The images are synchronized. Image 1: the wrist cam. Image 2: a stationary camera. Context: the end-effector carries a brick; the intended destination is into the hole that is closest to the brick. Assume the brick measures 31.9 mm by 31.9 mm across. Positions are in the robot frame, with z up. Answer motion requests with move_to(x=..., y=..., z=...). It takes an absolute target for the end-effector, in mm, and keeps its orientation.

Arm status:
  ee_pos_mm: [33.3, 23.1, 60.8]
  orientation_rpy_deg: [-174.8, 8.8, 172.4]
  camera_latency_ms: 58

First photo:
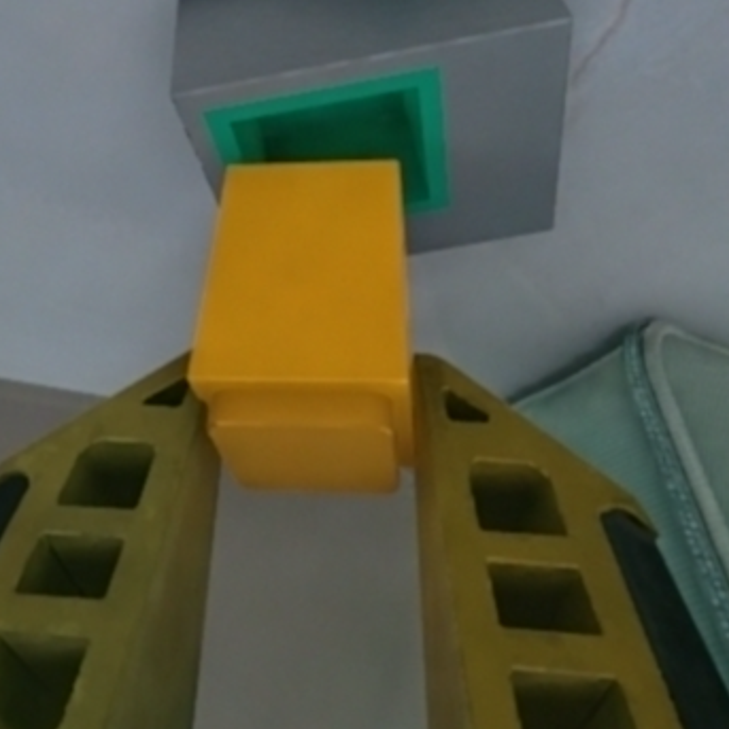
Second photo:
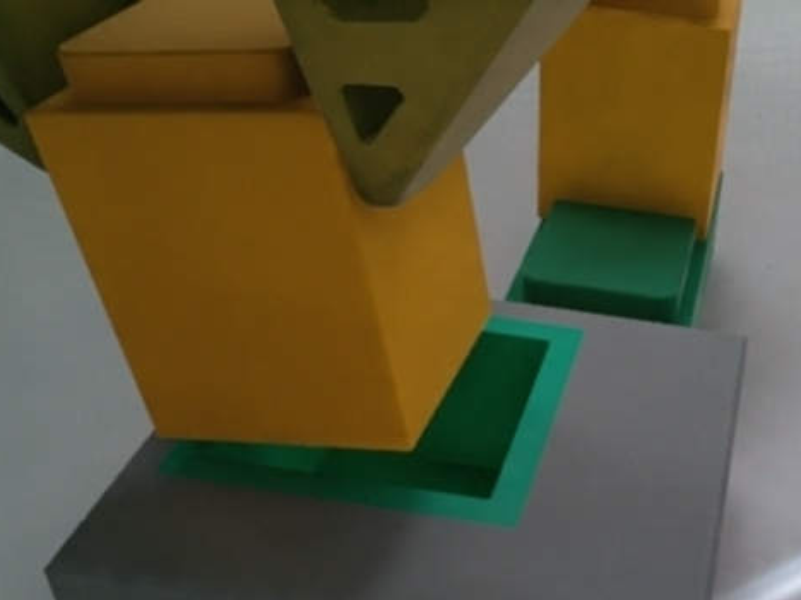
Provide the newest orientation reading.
[-174.8, 8.8, 172.4]
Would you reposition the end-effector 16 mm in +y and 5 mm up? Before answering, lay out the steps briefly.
Now at [33.3, 23.1, 60.8]
Move by [0.0, 16.0, 5.0]
x: 33.3 + 0.0 = 33.3
y: 23.1 + 16.0 = 39.1
z: 60.8 + 5.0 = 65.8
Final answer: move_to(x=33.3, y=39.1, z=65.8)
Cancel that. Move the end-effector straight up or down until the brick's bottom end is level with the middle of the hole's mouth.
move_to(x=33.3, y=23.1, z=54.0)
